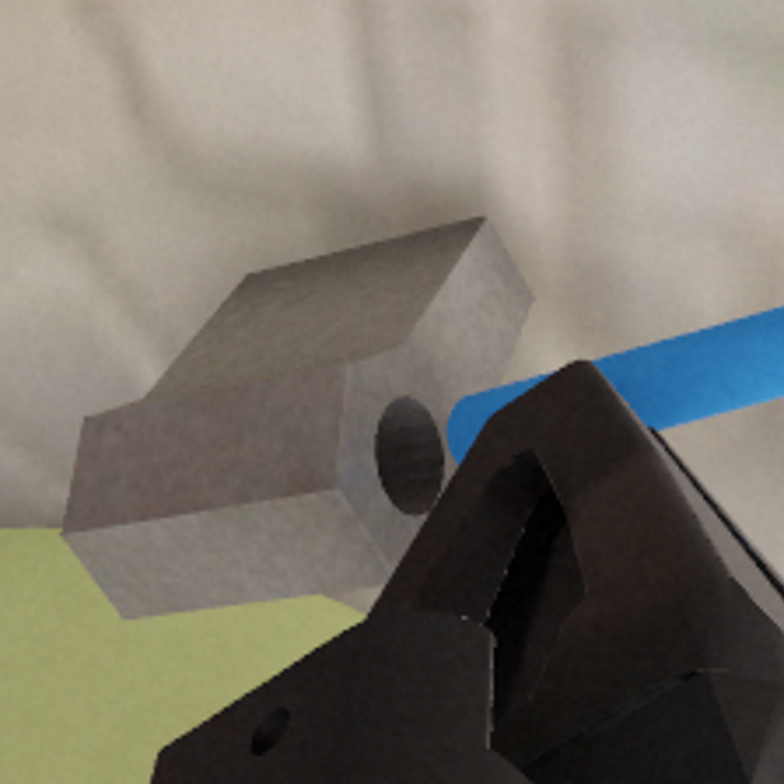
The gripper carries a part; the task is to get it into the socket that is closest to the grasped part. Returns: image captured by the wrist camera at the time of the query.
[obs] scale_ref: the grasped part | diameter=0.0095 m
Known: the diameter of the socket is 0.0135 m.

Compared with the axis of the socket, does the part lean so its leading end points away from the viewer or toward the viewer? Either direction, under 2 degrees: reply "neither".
Away
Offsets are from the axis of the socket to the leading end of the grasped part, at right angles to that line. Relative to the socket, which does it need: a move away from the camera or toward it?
toward
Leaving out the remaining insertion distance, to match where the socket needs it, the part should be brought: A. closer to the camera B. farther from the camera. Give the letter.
A
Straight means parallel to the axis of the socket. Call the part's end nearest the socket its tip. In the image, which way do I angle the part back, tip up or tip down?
Tip up
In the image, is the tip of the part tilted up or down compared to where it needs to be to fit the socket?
down
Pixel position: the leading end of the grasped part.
[471, 438]
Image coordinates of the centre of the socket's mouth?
[410, 455]
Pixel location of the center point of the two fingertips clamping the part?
[562, 411]
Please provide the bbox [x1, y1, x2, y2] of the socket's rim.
[375, 397, 444, 515]
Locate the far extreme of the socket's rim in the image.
[443, 449]
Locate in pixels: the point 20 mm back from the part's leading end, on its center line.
[601, 402]
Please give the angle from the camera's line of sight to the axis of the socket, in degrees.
55 degrees
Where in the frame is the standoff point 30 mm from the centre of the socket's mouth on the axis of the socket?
[633, 416]
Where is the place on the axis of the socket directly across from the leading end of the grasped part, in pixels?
[457, 447]
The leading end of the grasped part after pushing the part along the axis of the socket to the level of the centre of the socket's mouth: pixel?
[425, 446]
